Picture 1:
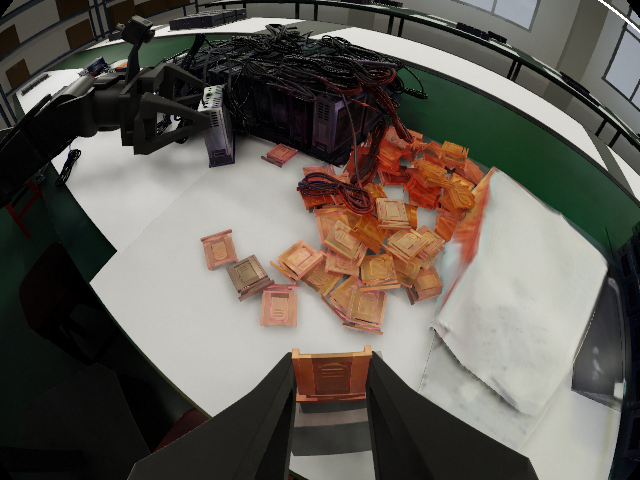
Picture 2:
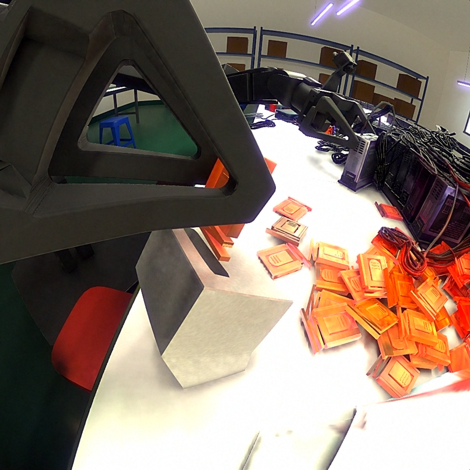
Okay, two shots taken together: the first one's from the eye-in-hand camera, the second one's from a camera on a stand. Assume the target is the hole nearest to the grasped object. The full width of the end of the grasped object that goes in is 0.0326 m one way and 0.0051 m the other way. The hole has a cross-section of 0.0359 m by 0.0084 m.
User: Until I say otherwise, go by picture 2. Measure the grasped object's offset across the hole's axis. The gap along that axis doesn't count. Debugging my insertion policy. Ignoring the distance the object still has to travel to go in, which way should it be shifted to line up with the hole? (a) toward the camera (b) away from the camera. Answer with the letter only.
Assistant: a
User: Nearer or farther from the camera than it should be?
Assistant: farther
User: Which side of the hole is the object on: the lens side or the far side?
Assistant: the far side
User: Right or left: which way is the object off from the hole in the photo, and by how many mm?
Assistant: Left, 1 mm
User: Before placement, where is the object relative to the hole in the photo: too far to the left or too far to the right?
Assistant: It's too far to the left.
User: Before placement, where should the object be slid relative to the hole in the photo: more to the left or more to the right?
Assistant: It should be slid more to the right.
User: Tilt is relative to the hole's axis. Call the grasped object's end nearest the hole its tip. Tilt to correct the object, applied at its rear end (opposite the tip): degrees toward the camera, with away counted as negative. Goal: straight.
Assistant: -10°
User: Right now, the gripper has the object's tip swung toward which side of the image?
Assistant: Right
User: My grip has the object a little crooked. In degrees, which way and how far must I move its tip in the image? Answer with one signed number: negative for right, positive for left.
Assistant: 5°
